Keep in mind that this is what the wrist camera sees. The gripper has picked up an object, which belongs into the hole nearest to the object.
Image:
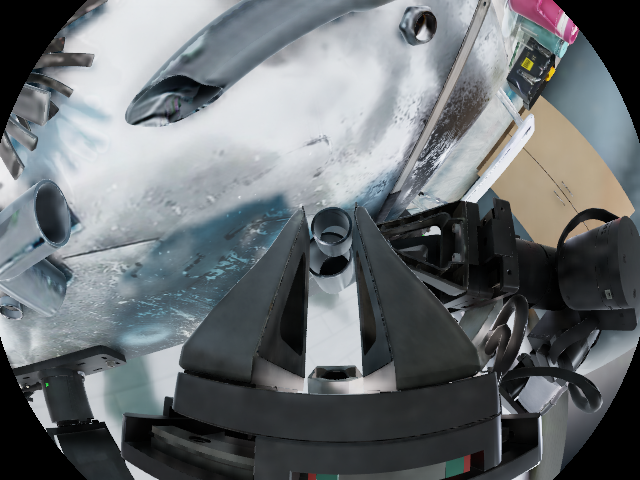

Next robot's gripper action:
Swing the object's rear end 7° away from the viewer, pivoting on its leading end. Move the object 5.6 mm to the left and 6.0 mm toward the viewer. Then guide it straight in.

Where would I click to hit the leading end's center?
(334, 240)

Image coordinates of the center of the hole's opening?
(327, 254)

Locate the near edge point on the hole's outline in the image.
(332, 274)

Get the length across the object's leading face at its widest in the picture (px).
34

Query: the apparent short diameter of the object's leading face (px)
33

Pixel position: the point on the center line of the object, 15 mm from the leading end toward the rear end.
(332, 231)

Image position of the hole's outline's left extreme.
(306, 259)

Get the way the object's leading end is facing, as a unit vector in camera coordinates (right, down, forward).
[0.13, 0.27, 0.95]

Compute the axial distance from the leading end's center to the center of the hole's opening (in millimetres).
3.4

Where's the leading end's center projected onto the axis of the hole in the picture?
(327, 252)

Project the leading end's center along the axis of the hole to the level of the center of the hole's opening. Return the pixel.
(335, 242)
